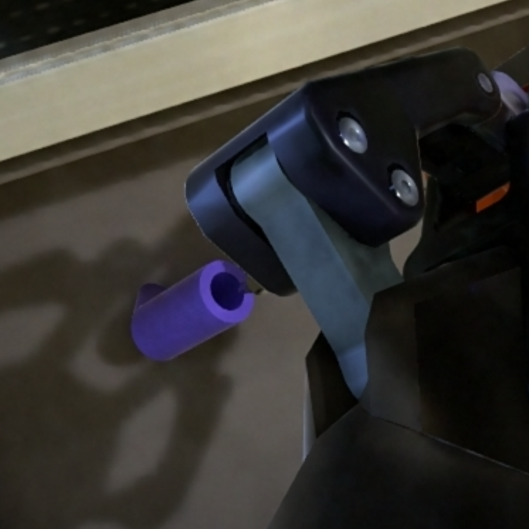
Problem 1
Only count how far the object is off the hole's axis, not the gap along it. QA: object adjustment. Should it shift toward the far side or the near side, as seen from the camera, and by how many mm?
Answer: Far side, 4.7 mm

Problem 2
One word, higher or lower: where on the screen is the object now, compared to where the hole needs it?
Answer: lower
